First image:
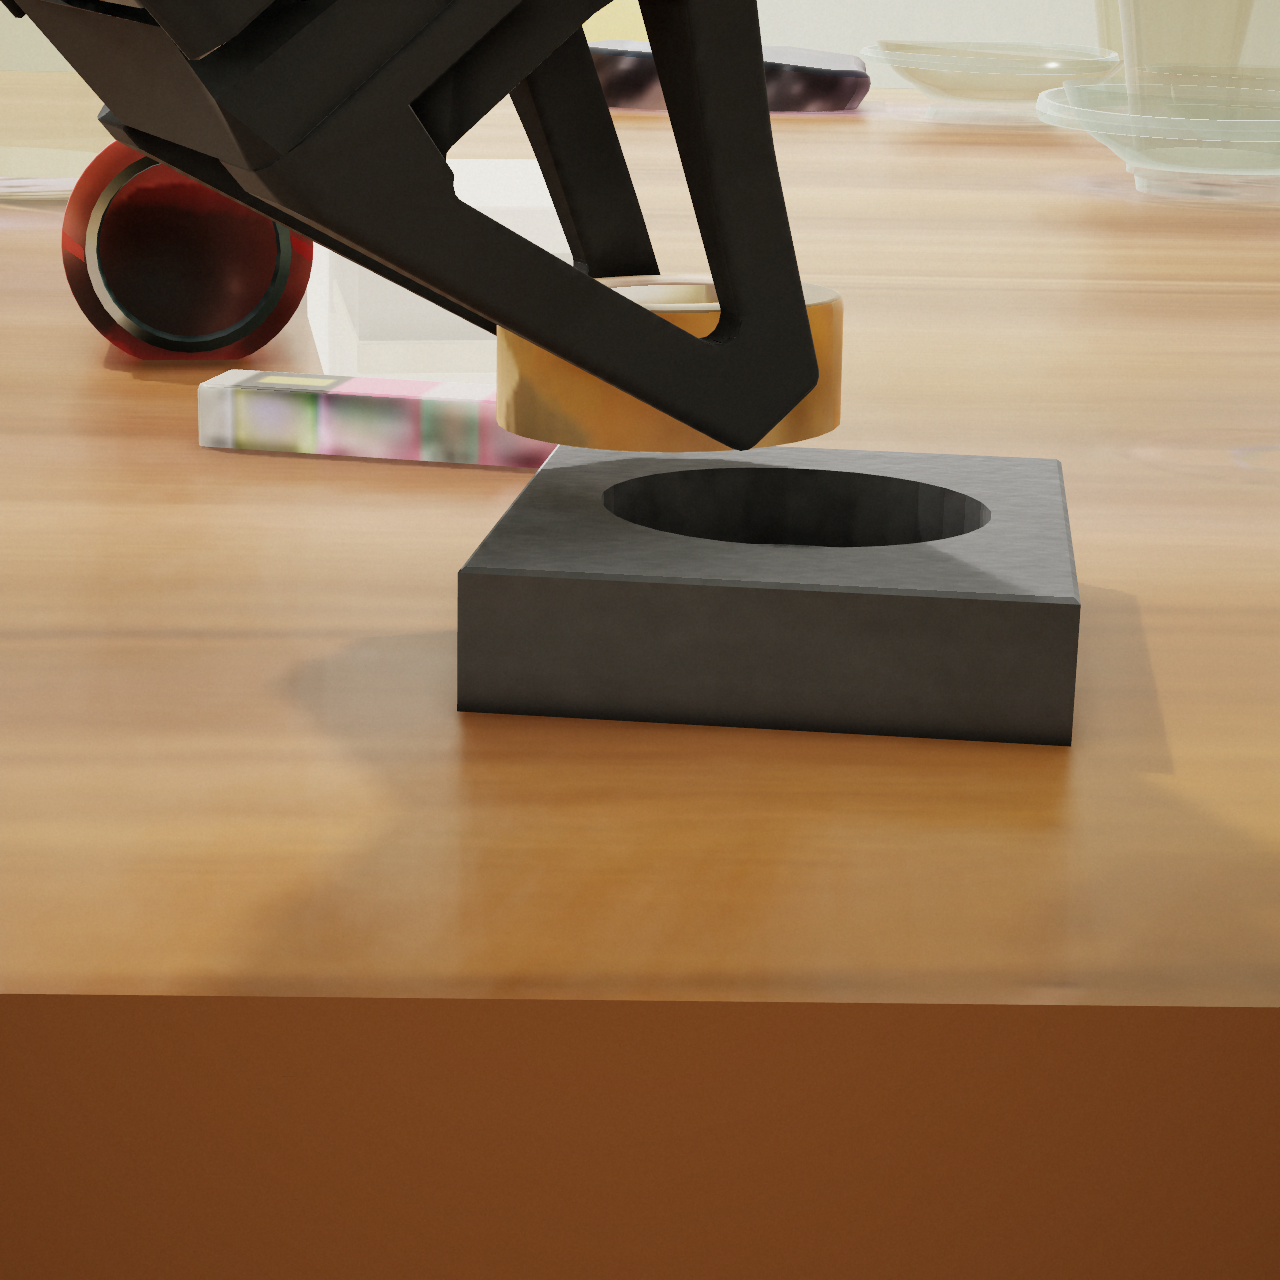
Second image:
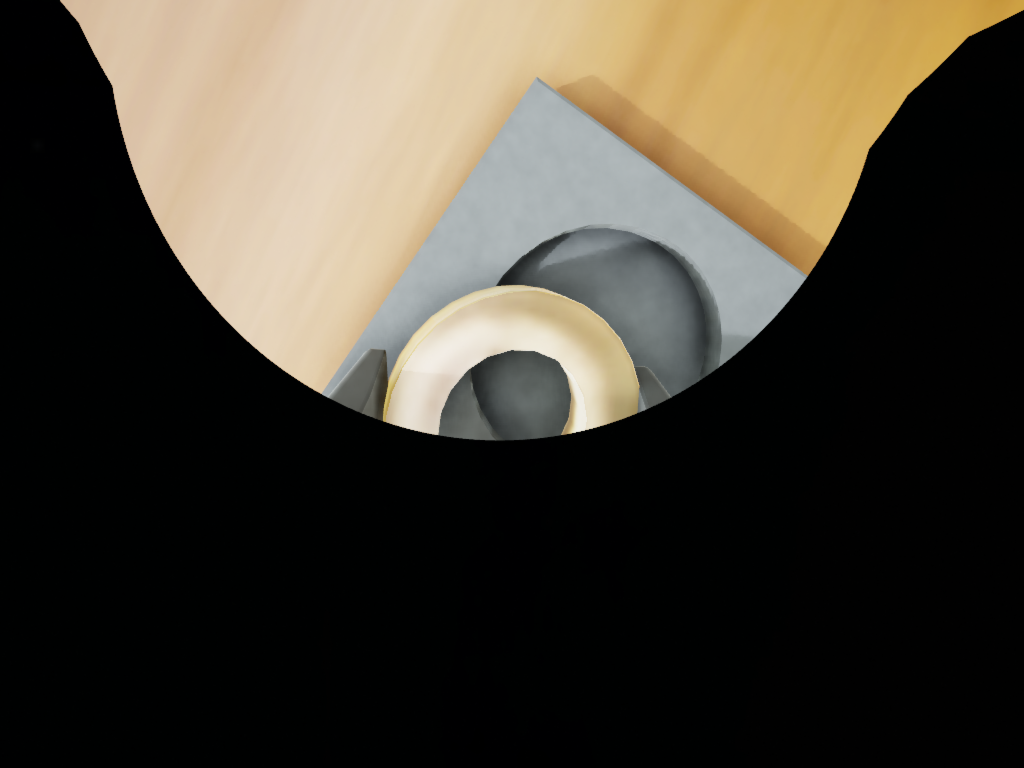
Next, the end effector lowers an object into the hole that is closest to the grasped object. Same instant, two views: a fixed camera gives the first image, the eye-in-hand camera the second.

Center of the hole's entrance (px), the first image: (794, 504)
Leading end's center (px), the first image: (667, 420)
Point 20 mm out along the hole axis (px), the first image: (800, 354)
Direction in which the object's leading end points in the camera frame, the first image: [0.01, 0.96, 0.28]
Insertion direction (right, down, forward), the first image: [-0.02, 0.96, 0.27]
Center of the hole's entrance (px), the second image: (595, 353)
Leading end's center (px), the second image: (501, 407)
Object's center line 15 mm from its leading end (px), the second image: (502, 422)
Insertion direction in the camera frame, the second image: [-0.03, -0.12, 0.99]
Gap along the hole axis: 0.0086 m
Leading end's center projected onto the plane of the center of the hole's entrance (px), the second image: (500, 400)
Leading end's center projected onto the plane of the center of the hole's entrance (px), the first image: (666, 482)
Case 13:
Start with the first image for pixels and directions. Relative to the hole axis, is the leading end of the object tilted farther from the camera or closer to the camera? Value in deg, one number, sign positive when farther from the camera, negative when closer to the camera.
1
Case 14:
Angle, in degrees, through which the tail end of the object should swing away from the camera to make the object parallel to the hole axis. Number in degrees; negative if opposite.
1
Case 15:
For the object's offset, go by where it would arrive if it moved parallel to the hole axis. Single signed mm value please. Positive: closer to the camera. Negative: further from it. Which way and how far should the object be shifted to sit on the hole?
11.4
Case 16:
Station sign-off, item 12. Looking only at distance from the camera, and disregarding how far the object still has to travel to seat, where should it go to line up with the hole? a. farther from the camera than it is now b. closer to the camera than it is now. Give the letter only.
b
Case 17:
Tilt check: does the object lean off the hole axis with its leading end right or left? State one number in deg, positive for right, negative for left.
2
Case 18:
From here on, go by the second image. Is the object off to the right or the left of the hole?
It's off to the left.
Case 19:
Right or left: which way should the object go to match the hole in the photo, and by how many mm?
Right, 18.6 mm
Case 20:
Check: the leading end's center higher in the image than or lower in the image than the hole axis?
Lower
